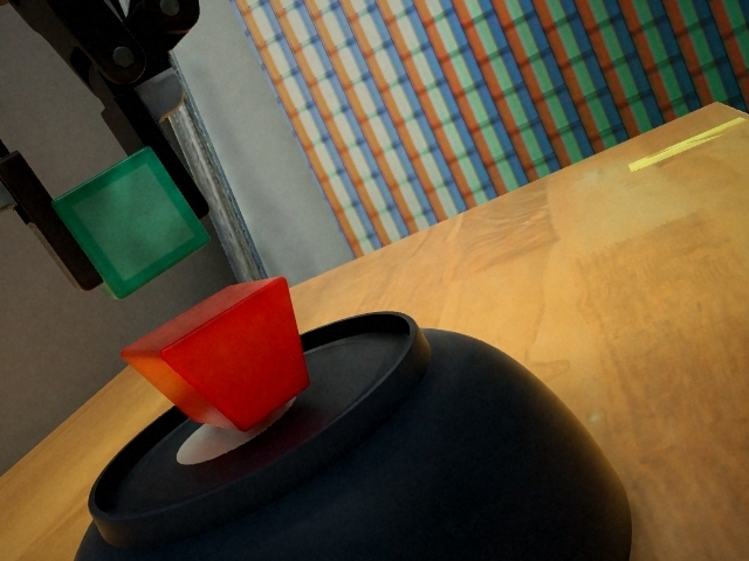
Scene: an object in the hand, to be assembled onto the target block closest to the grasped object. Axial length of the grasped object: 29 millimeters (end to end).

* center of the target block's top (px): (198, 314)
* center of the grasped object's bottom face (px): (158, 270)
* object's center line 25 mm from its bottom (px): (104, 192)
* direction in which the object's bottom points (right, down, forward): [0.50, 0.83, 0.25]
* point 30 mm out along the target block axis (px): (144, 218)
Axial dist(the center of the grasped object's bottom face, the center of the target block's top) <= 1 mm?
no
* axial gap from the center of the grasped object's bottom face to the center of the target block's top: 15.7 mm
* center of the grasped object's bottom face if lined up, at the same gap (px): (170, 264)
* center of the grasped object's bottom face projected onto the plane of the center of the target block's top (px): (186, 320)
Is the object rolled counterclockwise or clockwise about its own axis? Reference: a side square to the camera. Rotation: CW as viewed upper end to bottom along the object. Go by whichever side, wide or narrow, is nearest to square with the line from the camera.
counterclockwise
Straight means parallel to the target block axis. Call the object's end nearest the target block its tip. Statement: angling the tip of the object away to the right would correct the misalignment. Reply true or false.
false
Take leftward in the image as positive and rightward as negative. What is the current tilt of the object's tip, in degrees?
-5°
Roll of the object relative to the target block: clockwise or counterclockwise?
clockwise
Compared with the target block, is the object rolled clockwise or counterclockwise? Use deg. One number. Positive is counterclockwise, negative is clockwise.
-9
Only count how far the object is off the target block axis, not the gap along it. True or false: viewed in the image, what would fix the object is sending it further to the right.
True
